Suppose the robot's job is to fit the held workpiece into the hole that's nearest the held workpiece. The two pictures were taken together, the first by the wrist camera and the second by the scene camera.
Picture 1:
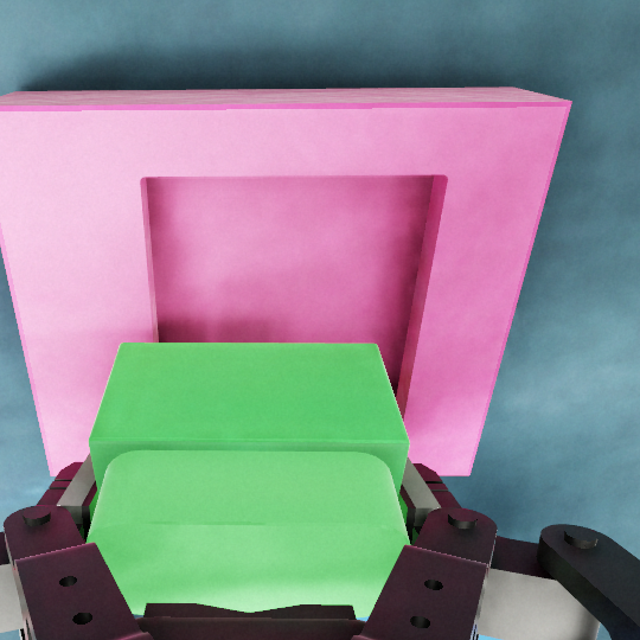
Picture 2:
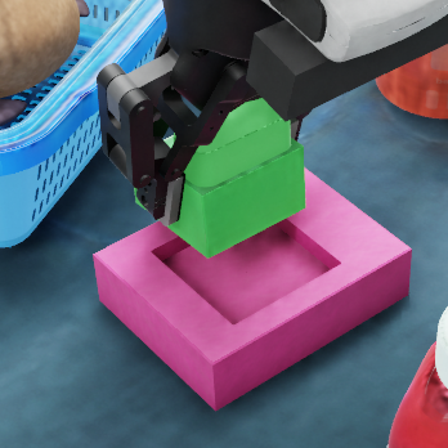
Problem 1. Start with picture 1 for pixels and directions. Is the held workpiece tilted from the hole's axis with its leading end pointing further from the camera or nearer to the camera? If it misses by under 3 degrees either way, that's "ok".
Nearer

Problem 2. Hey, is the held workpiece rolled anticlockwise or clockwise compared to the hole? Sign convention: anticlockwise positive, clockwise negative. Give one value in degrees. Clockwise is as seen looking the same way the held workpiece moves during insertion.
0

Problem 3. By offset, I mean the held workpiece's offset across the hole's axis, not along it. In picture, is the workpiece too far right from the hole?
No

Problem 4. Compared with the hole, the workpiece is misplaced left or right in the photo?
Left

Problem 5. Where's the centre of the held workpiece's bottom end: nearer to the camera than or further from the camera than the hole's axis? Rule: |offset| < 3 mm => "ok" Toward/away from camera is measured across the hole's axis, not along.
Further

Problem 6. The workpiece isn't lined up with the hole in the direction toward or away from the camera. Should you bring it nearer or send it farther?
Nearer

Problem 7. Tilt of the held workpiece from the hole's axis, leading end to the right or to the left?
Right

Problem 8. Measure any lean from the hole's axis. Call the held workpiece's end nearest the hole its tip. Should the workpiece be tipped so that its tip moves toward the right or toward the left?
Its tip should move toward the left.
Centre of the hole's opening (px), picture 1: (286, 318)
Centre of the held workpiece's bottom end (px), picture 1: (246, 443)
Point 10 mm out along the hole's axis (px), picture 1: (289, 336)
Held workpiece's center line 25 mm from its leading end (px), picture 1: (246, 509)
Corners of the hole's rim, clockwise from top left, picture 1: (139, 176), (448, 174), (401, 430), (160, 430)
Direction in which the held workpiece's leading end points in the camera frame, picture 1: [0.03, -0.61, 0.79]
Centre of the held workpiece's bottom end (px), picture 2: (220, 204)
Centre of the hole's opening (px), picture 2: (245, 257)
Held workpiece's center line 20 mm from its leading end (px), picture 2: (217, 172)
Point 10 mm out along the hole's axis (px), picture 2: (245, 242)
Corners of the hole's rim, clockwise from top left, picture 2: (150, 251), (257, 195), (342, 263), (233, 325)
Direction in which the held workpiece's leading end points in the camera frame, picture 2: [0.01, 0.74, 0.67]
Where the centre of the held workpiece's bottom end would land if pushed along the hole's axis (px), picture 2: (221, 215)
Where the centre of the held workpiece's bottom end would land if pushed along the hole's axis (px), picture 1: (246, 428)
